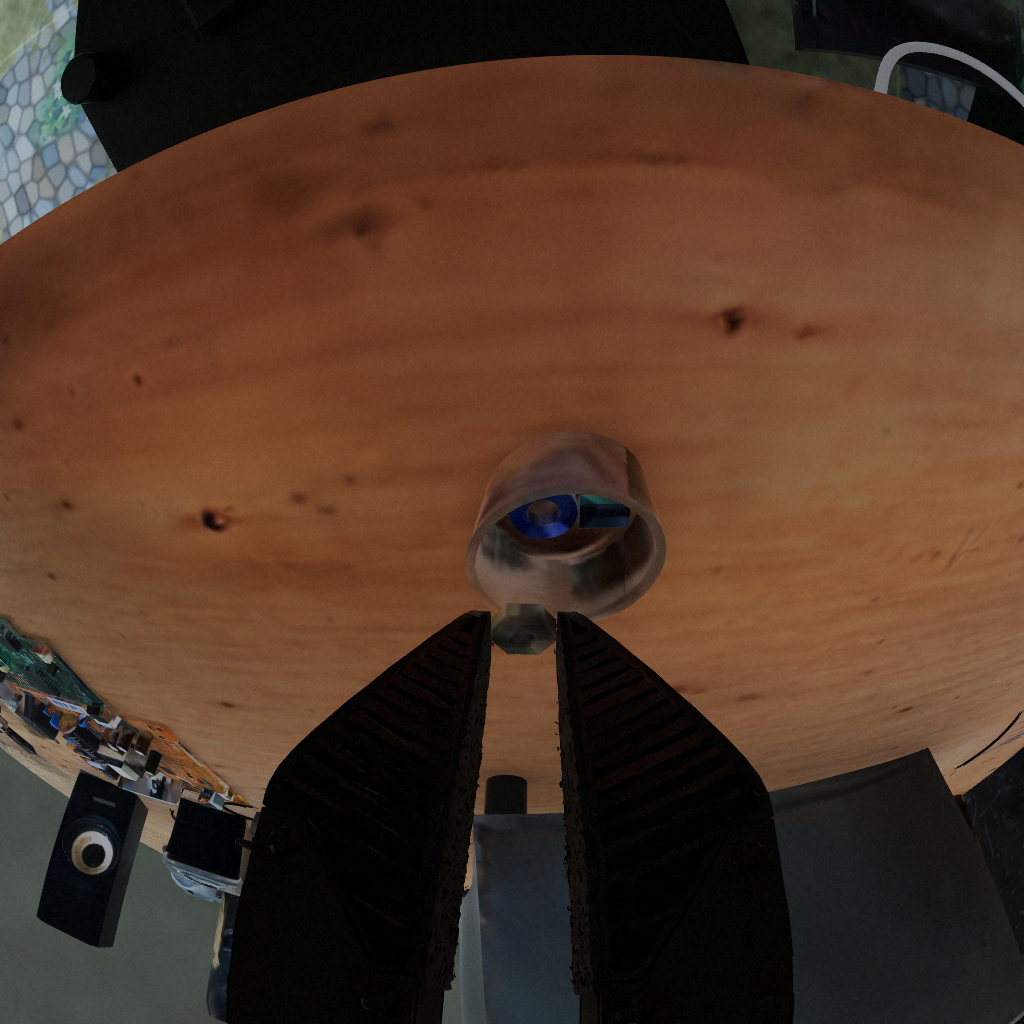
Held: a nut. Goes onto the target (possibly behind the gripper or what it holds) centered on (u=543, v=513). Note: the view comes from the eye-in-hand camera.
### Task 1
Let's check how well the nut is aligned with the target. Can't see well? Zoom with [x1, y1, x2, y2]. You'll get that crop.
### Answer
[380, 450, 600, 670]
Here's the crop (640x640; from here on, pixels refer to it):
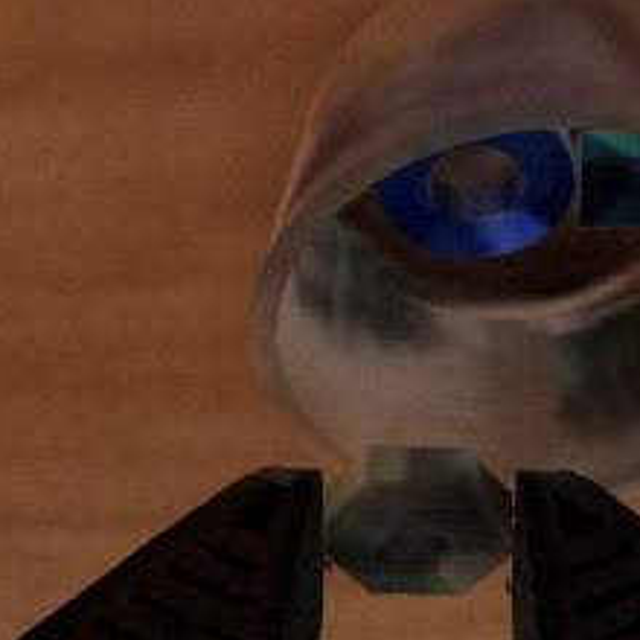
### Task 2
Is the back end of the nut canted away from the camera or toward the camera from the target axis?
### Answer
Away
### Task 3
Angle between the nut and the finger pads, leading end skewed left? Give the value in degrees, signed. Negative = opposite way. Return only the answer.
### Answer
0
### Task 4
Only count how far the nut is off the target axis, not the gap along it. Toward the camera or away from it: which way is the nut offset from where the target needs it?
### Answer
Away
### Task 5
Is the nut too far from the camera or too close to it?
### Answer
Too far from the camera, by 5 mm.
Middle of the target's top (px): (476, 185)
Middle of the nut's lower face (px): (418, 492)
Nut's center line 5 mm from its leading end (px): (416, 554)
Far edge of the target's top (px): (476, 259)
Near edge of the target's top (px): (475, 105)
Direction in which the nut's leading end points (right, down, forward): [0.04, -0.71, 0.71]
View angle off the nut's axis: 57°
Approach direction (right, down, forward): [0.02, -0.64, 0.77]
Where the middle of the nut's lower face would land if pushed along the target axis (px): (418, 235)
